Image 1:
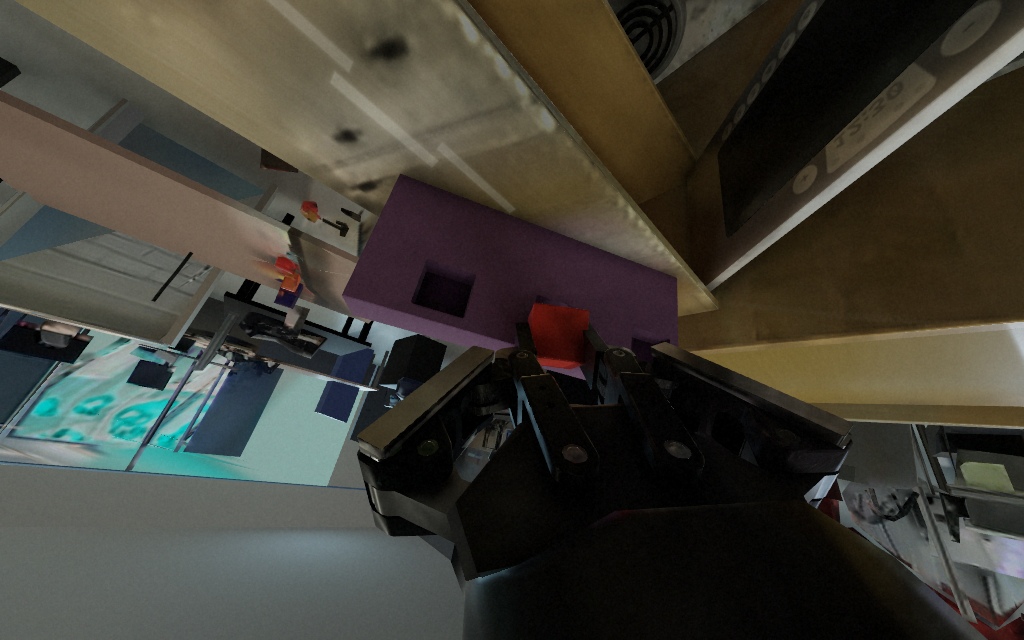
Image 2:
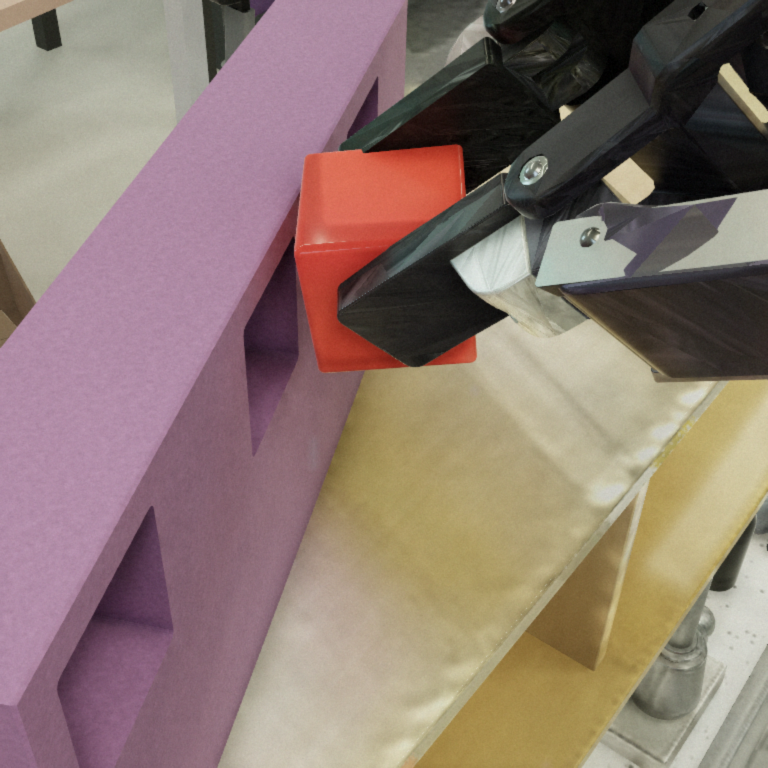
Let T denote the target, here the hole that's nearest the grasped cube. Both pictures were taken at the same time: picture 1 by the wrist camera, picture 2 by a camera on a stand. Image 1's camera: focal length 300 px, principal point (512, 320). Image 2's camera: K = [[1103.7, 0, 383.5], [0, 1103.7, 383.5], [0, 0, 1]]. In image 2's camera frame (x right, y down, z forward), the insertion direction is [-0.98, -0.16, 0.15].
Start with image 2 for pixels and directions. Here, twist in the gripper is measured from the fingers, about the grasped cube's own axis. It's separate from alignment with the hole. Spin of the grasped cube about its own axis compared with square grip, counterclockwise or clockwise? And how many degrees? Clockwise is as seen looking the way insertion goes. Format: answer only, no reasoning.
clockwise, 9 degrees
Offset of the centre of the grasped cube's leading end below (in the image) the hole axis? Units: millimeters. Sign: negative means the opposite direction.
-16
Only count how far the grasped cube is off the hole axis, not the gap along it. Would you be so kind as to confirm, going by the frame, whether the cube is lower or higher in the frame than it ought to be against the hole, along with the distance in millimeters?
Higher, 16 mm
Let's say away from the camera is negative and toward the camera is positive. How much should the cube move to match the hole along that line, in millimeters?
-7 mm
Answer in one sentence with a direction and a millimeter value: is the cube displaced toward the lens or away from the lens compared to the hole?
It is displaced 7 mm toward the lens.
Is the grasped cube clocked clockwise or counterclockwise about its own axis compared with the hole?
counterclockwise
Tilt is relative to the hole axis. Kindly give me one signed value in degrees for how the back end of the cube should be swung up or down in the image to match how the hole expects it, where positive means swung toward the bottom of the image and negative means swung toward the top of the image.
+13°
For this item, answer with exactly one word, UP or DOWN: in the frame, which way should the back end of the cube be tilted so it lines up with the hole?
DOWN
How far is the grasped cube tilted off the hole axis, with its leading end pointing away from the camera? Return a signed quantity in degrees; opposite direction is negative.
-4
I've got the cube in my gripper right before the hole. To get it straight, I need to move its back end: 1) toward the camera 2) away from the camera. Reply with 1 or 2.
1
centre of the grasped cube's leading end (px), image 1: (549, 342)
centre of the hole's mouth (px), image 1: (555, 322)
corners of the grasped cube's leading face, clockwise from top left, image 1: (528, 316), (575, 323), (571, 369), (522, 363)
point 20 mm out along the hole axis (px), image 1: (569, 311)
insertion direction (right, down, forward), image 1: [-0.28, 0.33, 0.90]
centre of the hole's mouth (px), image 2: (273, 345)
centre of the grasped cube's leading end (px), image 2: (310, 263)
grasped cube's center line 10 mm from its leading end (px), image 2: (364, 259)
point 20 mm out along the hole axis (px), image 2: (375, 361)
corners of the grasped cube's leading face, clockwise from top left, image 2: (303, 151), (326, 273), (318, 376), (292, 252)
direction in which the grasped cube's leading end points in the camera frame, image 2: [-0.99, 0.07, 0.08]
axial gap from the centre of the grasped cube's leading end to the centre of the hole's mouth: 7 mm
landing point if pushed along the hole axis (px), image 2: (276, 258)
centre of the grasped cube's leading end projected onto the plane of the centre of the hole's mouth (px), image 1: (545, 345)
